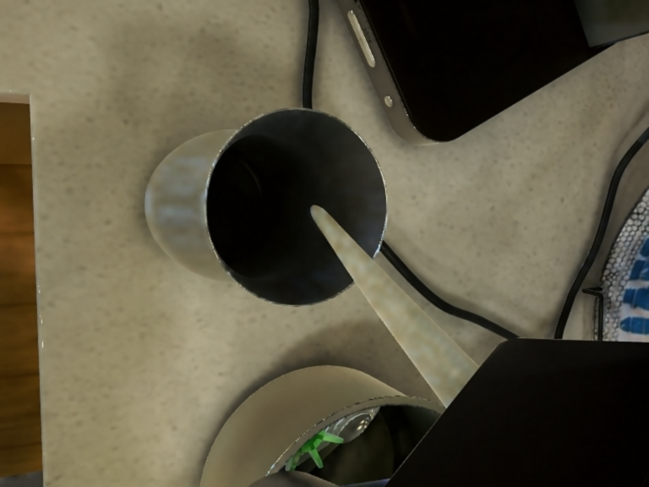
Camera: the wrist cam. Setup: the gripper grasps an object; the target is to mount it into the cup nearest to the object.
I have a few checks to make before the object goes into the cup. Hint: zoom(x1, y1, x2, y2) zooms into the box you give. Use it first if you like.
zoom(140, 120, 470, 450)
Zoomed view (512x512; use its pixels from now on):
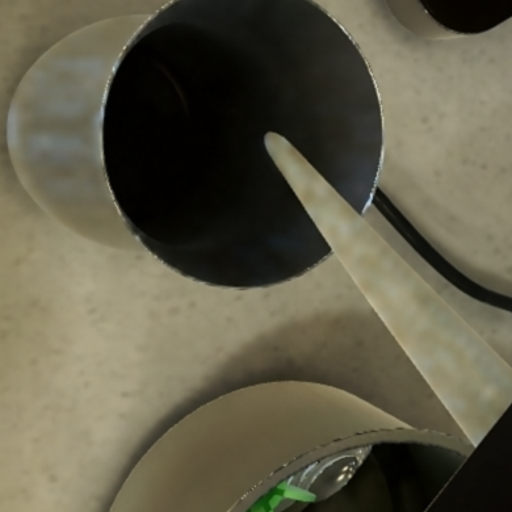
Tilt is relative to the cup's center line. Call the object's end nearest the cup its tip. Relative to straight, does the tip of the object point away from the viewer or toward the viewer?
away
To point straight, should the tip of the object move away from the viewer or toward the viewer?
toward
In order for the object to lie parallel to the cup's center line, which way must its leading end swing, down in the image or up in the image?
down
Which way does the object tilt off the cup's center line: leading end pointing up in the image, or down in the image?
up
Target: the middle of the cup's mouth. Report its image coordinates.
[251, 136]
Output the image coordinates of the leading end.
[269, 136]
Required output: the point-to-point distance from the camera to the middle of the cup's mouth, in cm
25.4 cm
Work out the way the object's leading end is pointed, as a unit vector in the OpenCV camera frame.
[-0.13, -0.19, 0.97]
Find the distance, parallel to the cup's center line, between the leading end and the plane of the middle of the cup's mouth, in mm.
12 mm
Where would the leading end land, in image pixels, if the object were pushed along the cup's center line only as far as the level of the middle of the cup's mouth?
[251, 136]
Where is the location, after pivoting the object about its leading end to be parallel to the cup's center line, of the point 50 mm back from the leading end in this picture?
[366, 139]
